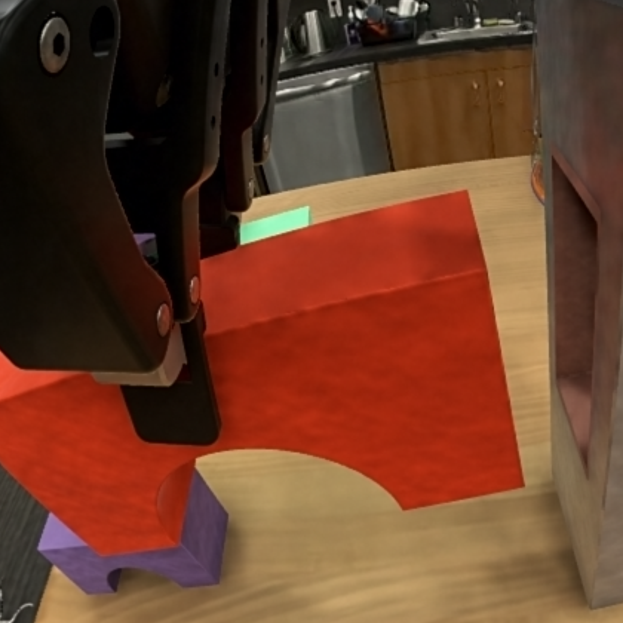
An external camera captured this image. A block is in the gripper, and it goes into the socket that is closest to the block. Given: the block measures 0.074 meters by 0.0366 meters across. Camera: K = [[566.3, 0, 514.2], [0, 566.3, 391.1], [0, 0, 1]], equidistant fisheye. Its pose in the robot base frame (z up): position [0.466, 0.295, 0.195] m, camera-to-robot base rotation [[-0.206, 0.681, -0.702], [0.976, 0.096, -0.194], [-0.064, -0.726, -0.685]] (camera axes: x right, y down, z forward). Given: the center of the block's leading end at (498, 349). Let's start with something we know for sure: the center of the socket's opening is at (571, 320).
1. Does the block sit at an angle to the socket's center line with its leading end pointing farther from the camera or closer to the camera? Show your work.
Leading end at (498, 349)
50 mm back along its center line: (312, 388)
If it were straight, that would be at (308, 381)
The difference has a component of 2.1 px farther from the camera
At about 1.01 px/mm, that's 2.1 / 1.01 = 2.1 mm
Its tail end leans asin(2.1 / 50) = 2° that way, so its leading end points closer to the camera
So: Closer
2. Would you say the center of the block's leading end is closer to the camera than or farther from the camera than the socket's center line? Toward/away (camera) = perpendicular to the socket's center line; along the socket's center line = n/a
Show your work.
Leading end at (498, 349), socket at (571, 320)
Gap along the axis ≈ 19.1 mm
Pushed straight in, it lands at (571, 337)
Its miss has a component of 3.4 px farther from the camera
Scale that way ≈ 0.78 px/mm
Offset = 3.4 / 0.78 = 4.4 mm
So: Farther
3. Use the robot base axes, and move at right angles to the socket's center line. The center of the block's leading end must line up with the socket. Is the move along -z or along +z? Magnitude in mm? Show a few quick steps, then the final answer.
Move down in the image ≈ -4.2 mm, along [0.57, 0.23, -0.79]
Move farther from the camera ≈ -4.4 mm, along [-0.73, -0.29, -0.62]
z: -4.2 × -0.79 + -4.4 × -0.62 = 6.0 mm
So: +z, 6.0 mm
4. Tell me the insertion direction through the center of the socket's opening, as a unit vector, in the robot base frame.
[-0.37, 0.93, 0.00]
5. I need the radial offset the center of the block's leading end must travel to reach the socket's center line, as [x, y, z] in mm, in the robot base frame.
[0.8, 0.3, 6.0]
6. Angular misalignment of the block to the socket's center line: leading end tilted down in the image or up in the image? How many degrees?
Up, 2°
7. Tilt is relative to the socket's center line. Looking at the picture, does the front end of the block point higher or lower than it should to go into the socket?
higher
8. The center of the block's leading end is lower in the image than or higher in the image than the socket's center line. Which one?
Lower
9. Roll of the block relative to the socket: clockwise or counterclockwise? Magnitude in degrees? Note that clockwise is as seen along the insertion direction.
Clockwise, 1°
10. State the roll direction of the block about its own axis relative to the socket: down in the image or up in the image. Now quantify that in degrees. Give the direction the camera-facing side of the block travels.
Down, 1°
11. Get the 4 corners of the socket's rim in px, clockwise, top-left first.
(551, 153), (597, 223), (586, 469), (556, 378)
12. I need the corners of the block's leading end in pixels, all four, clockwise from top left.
(467, 188), (487, 268), (525, 488), (504, 396)
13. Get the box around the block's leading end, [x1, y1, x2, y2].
[467, 188, 525, 488]
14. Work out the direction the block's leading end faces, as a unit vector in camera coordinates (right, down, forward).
[0.98, -0.20, 0.04]
